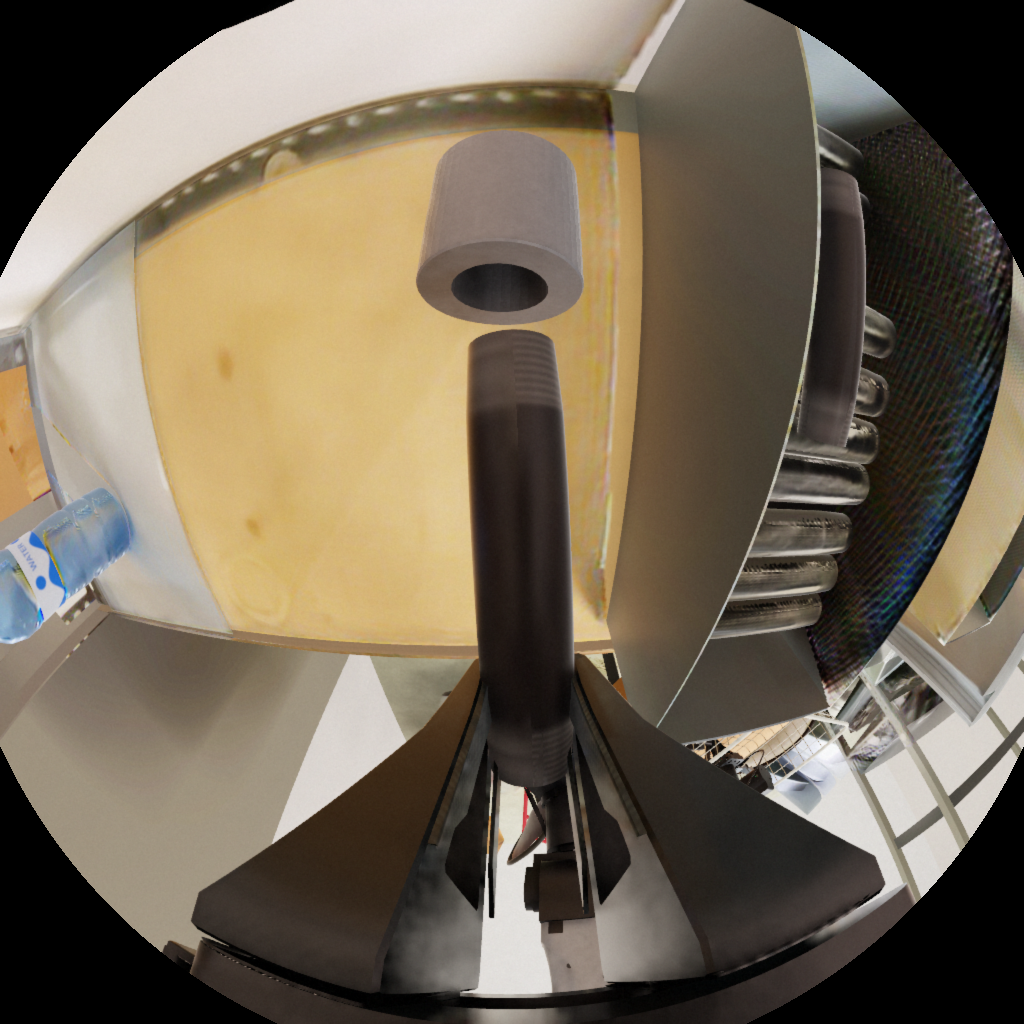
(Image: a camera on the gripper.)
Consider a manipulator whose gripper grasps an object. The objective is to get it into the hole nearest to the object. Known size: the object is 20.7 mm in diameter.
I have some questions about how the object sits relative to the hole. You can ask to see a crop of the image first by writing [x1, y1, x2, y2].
[320, 60, 950, 690]
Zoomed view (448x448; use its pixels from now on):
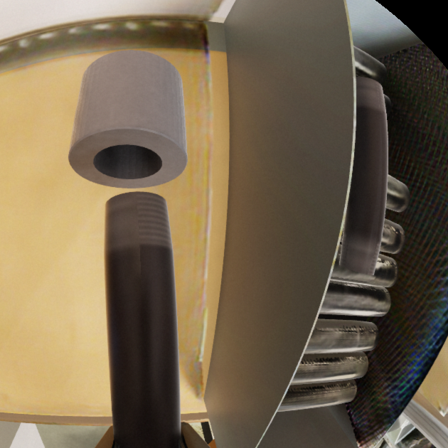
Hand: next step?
Tilt the object's tail end 4° left, pivoting on its leading end. Shift the object 3.3 mm left and 8.4 mm away from the camera. Then guide it straight in.
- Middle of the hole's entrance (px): (127, 163)
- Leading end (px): (135, 205)
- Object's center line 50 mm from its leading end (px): (144, 367)
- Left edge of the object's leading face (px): (104, 206)
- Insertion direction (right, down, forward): [0.03, -1.00, -0.02]
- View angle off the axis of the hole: 58°
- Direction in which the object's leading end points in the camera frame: [-0.05, -1.00, 0.01]
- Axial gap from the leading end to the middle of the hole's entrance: 20.8 mm
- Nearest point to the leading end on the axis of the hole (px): (125, 214)
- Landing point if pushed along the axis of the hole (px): (137, 151)
